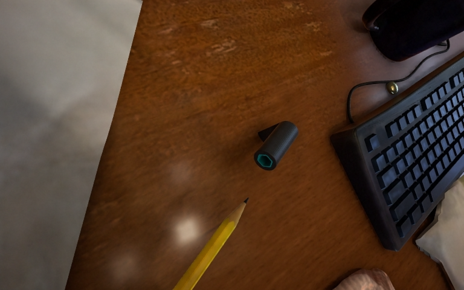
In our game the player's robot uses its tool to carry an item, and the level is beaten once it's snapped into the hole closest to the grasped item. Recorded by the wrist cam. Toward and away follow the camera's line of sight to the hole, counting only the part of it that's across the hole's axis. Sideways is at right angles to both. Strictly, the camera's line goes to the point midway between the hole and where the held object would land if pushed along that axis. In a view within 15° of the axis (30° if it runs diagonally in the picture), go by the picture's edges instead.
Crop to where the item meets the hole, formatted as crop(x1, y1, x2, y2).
crop(190, 150, 310, 270)
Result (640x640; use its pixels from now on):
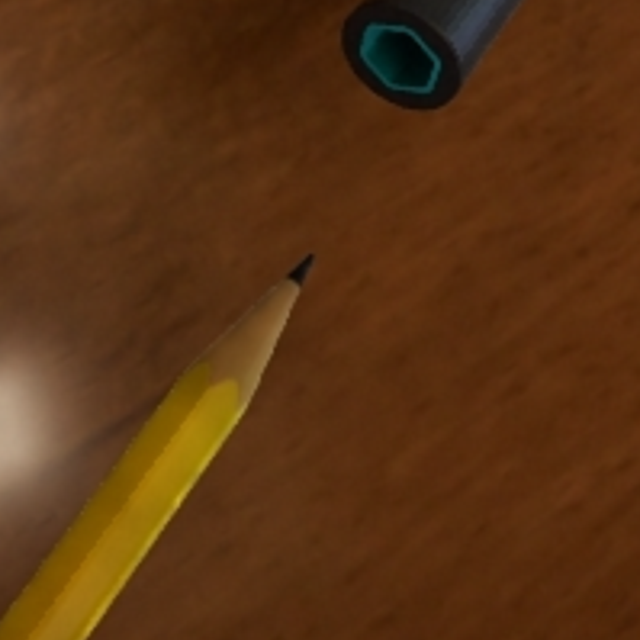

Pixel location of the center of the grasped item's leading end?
(313, 254)

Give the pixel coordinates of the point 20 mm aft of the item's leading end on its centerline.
(209, 398)

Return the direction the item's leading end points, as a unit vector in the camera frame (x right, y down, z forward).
[0.57, -0.65, 0.50]

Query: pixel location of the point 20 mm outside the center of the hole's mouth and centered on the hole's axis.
(324, 156)

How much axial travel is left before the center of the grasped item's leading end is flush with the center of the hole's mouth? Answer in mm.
34.4 mm

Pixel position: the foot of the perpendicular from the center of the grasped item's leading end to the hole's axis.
(263, 237)

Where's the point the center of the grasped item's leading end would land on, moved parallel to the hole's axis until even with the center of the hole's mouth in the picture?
(445, 70)

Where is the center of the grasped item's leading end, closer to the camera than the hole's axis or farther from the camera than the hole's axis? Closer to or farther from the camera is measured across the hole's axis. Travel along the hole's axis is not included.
Closer

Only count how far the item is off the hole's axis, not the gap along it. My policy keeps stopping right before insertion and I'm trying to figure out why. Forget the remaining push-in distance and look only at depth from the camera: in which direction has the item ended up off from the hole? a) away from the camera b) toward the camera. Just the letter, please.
b

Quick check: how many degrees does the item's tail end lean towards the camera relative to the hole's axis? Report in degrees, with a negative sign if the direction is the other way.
-10

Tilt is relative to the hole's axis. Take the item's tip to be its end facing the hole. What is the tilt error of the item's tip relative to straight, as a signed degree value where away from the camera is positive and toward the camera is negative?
-10°
